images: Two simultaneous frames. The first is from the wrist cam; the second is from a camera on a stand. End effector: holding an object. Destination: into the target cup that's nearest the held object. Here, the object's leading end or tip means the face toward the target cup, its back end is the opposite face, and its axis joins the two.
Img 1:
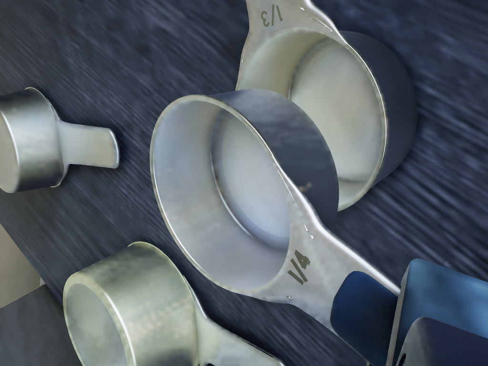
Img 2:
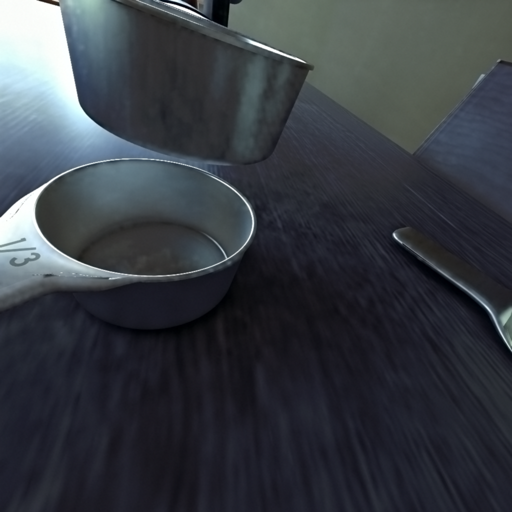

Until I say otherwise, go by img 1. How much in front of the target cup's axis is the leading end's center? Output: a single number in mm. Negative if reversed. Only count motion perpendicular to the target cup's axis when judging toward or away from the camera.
0.9
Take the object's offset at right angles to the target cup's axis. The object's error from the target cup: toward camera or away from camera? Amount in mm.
Toward camera, 0.9 mm.
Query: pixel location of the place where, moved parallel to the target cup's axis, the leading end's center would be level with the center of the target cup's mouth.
(313, 156)
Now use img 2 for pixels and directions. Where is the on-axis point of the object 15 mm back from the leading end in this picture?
(194, 67)
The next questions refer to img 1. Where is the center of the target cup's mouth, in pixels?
(301, 123)
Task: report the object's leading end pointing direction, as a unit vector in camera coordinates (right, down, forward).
[0.70, -0.31, 0.64]
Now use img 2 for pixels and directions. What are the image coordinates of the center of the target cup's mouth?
(158, 203)
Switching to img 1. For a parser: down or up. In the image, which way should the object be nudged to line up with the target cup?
up
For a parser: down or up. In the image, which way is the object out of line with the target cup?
down
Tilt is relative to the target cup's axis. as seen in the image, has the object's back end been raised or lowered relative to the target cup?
it's been lowered.
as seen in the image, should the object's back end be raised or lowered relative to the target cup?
it should be raised.
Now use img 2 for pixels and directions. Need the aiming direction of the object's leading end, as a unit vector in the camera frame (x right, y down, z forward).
[-0.29, 0.73, 0.61]
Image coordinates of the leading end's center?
(187, 125)
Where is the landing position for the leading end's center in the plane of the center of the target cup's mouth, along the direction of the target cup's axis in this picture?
(183, 191)
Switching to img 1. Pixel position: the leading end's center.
(270, 172)
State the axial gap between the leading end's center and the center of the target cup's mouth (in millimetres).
22.6
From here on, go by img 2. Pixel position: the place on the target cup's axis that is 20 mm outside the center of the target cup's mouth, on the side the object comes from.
(157, 141)
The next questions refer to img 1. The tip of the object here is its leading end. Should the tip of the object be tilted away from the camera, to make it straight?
Yes
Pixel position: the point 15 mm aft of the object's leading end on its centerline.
(237, 187)
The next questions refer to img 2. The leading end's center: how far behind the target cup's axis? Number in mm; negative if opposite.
9.4
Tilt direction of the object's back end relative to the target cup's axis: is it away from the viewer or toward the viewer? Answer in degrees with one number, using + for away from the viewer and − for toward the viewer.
1
